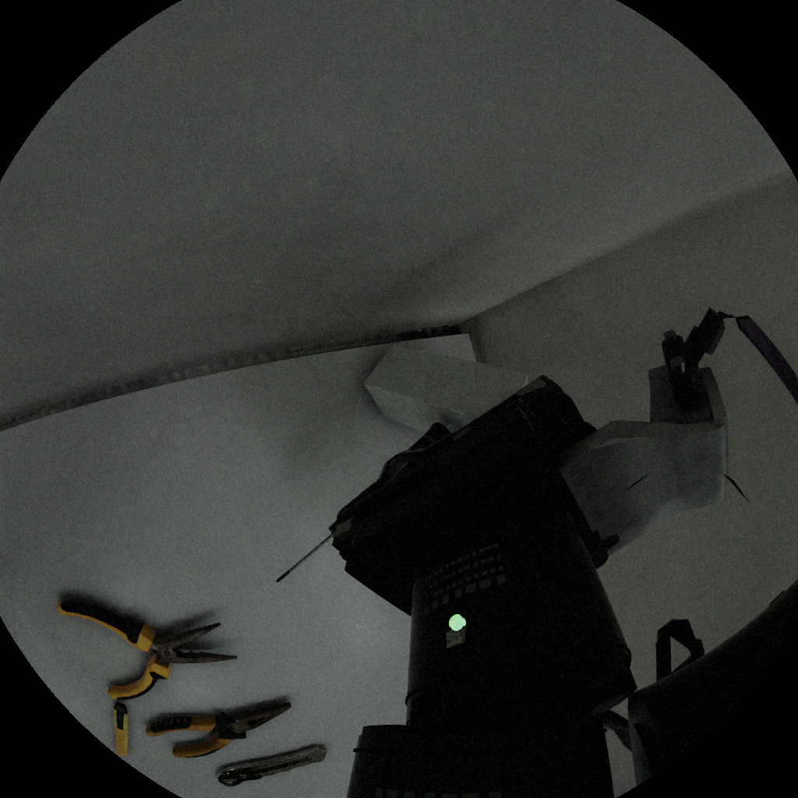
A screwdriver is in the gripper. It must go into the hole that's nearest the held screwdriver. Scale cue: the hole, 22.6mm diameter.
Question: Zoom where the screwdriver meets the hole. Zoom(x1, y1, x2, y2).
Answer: zoom(390, 370, 490, 470)
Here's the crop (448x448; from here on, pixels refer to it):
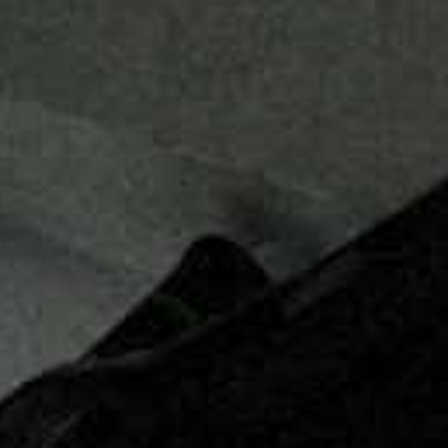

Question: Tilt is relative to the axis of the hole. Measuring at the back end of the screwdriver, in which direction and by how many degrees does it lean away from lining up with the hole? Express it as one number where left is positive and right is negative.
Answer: +14°

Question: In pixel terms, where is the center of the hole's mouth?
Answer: [317, 288]

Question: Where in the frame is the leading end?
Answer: [246, 275]

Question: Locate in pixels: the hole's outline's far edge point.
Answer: [302, 312]

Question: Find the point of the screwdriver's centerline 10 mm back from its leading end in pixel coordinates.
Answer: [200, 319]

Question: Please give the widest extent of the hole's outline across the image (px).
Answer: 146

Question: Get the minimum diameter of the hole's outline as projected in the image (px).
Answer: 60

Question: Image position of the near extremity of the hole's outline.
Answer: [335, 262]

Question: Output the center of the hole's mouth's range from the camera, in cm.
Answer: 21.6 cm

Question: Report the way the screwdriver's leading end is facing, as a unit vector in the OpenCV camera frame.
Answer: [0.72, -0.62, 0.31]

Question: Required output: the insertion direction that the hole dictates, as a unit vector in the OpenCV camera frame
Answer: [0.53, -0.75, 0.39]

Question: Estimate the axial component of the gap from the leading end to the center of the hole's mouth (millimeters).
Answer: 5.6

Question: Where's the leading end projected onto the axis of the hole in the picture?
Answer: [301, 318]

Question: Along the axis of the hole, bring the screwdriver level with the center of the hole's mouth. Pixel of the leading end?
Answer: [263, 245]
